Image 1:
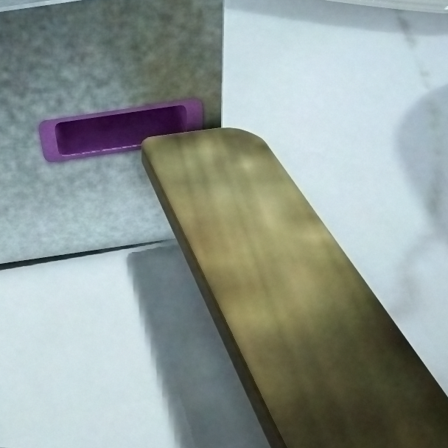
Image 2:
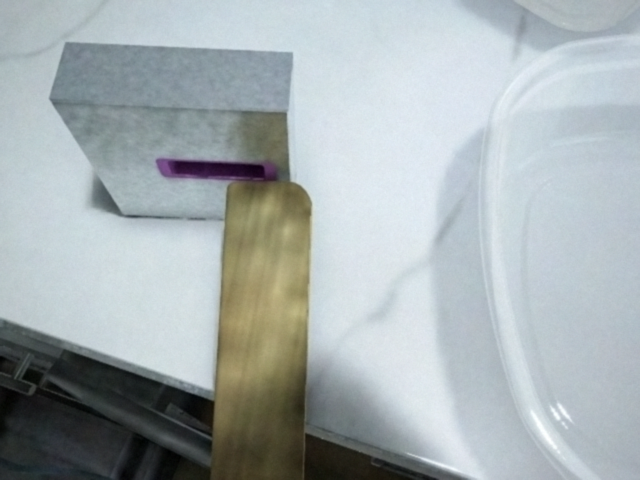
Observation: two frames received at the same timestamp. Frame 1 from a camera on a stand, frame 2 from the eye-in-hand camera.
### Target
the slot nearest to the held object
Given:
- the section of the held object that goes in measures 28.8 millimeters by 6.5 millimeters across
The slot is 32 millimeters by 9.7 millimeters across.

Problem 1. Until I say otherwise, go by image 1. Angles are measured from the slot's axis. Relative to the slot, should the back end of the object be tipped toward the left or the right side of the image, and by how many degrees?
Toward the left side, 2.4 degrees

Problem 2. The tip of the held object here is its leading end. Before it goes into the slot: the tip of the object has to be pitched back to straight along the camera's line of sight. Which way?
Toward the lens

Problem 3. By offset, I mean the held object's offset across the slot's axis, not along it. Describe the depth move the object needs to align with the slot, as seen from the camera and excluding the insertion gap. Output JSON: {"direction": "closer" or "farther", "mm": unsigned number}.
{"direction": "closer", "mm": 8}

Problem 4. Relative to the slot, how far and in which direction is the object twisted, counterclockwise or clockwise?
It's twisted 4.5° clockwise.

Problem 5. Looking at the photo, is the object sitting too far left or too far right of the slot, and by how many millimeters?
Too far right, 17 mm
